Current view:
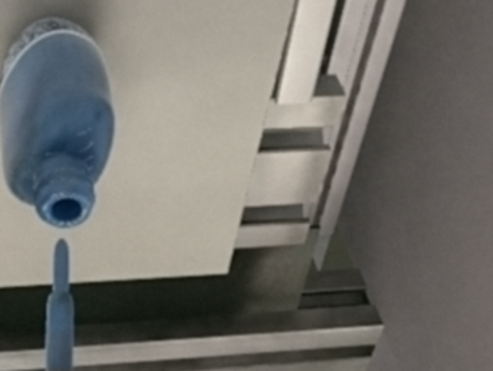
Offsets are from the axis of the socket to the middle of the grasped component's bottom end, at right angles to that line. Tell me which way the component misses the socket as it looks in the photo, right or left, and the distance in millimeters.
Left, 1.7 millimeters
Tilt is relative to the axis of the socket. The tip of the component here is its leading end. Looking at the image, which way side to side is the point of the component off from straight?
Right
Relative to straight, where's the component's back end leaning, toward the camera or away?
It's leaning away from the camera.
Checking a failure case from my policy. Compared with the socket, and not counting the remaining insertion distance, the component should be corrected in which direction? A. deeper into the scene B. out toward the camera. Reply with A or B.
A
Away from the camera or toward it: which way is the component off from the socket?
toward
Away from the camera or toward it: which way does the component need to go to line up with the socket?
away
